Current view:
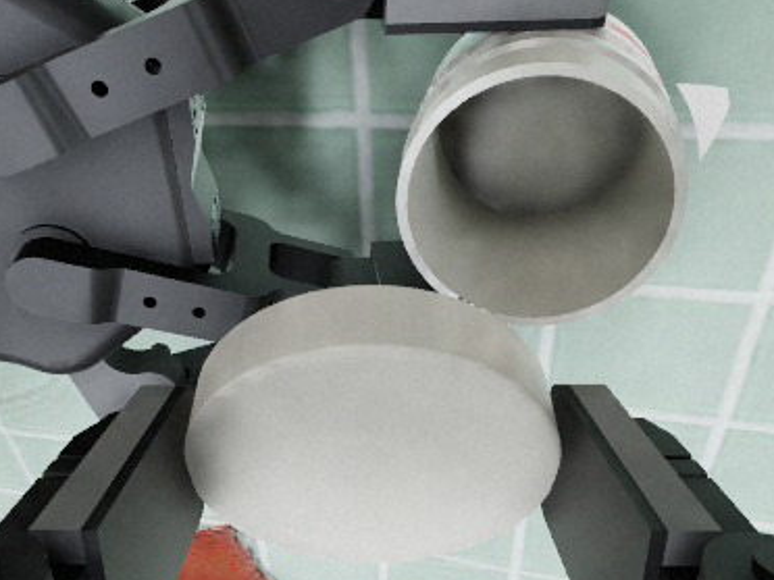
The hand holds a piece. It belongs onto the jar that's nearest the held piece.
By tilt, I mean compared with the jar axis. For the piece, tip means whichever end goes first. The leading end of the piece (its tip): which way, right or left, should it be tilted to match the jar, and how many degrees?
Right, 12.4°
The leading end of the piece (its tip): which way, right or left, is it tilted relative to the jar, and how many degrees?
Left, 12.4°
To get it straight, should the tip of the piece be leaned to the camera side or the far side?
Lean it 8.8° to the far side.
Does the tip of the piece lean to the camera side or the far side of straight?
It leans to the camera side, by 8.8°.
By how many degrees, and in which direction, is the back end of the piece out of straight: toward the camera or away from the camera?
8.8°, away from the camera
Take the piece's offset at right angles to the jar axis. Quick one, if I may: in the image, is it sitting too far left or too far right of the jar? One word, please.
left
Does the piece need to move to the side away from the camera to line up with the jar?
No
